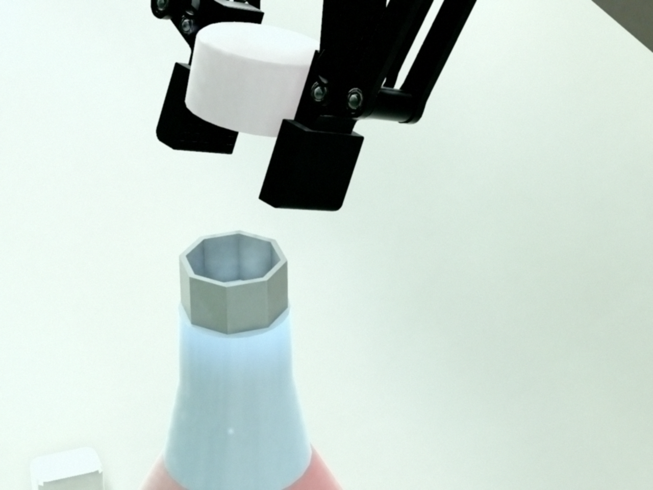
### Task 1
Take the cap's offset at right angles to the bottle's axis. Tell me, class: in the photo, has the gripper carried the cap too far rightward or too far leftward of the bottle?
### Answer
It has carried it too far rightward.
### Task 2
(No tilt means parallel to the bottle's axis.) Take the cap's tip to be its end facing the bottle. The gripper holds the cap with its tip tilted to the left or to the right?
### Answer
The tip is tilted to the left.
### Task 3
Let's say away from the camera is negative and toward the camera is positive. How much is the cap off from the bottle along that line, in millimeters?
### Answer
+0.8 mm
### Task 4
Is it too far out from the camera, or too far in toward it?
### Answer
Too far in toward the camera, 0.8 mm.
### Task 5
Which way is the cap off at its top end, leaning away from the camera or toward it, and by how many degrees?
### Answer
Away from the camera, 9.0°
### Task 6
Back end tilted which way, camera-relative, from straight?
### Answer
Away from the camera.
